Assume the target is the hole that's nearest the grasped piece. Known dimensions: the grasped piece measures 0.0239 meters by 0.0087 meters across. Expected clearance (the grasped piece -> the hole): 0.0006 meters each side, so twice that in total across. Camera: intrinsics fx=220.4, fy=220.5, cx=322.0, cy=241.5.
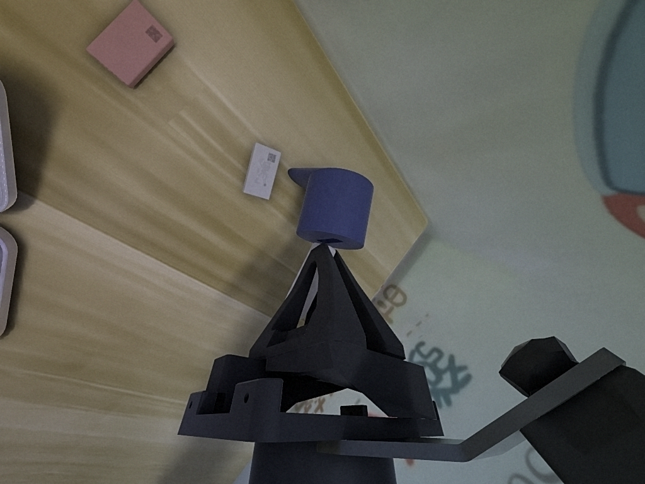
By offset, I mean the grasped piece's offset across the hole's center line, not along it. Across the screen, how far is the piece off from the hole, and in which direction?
2.7 mm to the left
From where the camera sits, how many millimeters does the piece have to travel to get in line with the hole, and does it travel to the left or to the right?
2.7 mm, to the right
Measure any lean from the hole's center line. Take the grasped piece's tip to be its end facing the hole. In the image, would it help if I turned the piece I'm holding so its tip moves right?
No
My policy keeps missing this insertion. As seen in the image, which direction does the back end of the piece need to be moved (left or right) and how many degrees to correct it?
Right, 14 degrees
